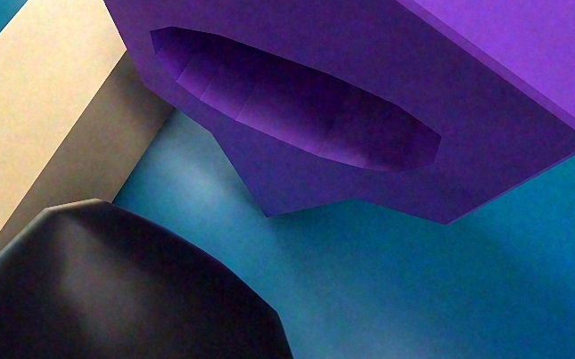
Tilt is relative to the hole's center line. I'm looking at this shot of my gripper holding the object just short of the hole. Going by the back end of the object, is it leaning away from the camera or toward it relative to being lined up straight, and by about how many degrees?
Toward the camera, 6°
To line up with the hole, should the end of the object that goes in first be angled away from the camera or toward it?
toward
